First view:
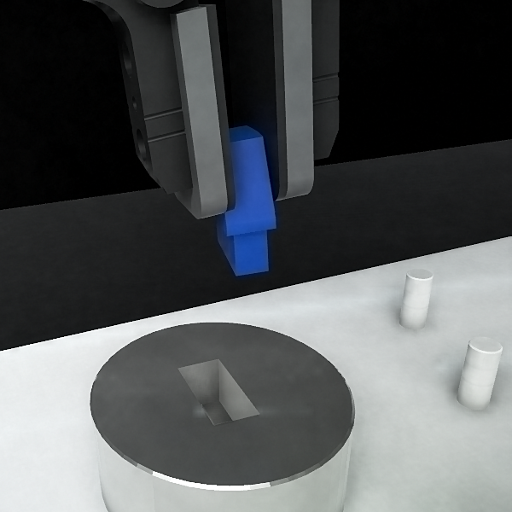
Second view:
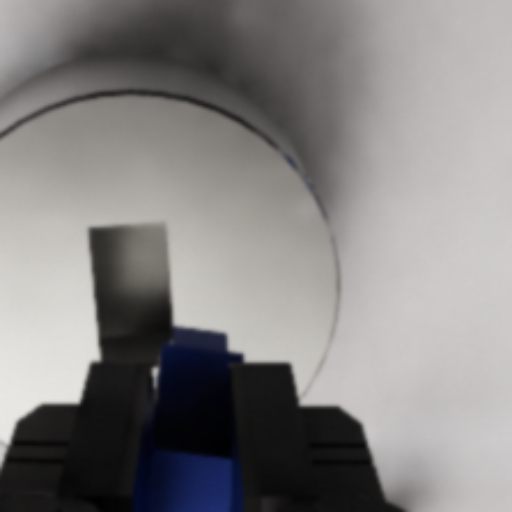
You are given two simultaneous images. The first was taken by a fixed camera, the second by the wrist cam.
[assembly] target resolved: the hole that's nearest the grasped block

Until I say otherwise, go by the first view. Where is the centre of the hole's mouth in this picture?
[216, 389]
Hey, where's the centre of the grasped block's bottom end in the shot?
[241, 254]
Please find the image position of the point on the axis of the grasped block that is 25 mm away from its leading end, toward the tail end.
[233, 139]
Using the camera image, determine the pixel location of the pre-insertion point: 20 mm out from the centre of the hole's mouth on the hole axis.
[215, 318]
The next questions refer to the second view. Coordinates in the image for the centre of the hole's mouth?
[133, 298]
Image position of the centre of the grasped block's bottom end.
[189, 398]
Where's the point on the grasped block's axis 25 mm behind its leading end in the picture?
[189, 491]
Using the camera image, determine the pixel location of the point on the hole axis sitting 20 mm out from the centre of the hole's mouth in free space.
[137, 352]
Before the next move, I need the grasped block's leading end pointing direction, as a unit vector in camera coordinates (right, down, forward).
[-0.04, -0.33, 0.94]
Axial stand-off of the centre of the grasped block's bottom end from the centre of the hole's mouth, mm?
35 mm
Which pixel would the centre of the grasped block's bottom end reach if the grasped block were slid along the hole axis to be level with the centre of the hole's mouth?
[174, 297]
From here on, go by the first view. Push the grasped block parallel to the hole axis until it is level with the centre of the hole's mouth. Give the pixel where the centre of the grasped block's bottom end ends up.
[240, 385]
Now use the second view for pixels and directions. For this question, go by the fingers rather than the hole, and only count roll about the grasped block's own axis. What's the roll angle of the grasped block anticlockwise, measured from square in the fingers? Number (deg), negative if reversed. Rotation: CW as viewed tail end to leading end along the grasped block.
-8.0
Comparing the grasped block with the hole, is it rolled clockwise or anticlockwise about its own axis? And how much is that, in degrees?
Clockwise, 12.2°
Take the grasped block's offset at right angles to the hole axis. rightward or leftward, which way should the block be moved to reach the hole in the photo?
leftward
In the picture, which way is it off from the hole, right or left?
right
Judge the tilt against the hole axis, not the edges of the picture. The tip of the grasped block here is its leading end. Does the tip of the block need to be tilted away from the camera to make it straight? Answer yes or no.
no
